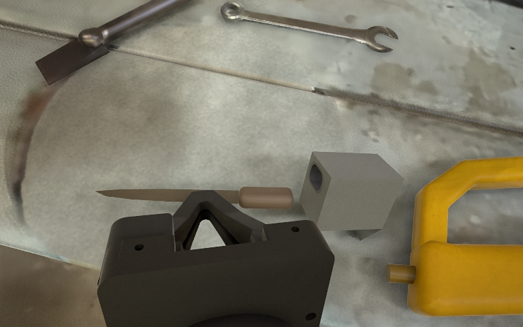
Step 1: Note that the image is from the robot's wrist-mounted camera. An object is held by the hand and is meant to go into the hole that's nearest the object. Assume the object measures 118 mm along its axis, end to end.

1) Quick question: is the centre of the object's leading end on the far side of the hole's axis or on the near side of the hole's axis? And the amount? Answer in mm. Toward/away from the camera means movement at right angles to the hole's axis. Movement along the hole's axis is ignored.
Far side, 16 mm
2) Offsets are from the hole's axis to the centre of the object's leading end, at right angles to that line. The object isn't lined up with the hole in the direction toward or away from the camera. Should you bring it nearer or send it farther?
Nearer
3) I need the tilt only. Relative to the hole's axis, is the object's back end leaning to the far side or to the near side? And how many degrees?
Far side, 13°
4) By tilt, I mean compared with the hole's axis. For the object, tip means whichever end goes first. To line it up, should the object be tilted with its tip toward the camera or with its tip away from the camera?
Tilt it 13° with its tip away from the camera.
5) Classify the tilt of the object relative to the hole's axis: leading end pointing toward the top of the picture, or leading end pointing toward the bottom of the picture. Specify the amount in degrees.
Down, 1°
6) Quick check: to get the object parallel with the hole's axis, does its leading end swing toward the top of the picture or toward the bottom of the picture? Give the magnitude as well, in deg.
Up, 1°
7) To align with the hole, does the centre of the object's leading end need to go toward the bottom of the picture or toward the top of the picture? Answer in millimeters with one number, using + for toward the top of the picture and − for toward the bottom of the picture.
12
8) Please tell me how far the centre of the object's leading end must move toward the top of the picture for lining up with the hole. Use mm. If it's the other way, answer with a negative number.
12
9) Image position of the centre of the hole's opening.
[315, 177]
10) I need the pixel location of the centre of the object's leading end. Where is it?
[293, 198]
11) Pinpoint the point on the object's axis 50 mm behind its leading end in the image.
[210, 196]
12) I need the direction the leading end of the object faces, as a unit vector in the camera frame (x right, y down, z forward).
[1.00, 0.03, 0.06]
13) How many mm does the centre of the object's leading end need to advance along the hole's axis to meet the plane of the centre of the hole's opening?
8 mm
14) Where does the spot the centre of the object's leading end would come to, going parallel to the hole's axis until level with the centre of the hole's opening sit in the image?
[304, 198]
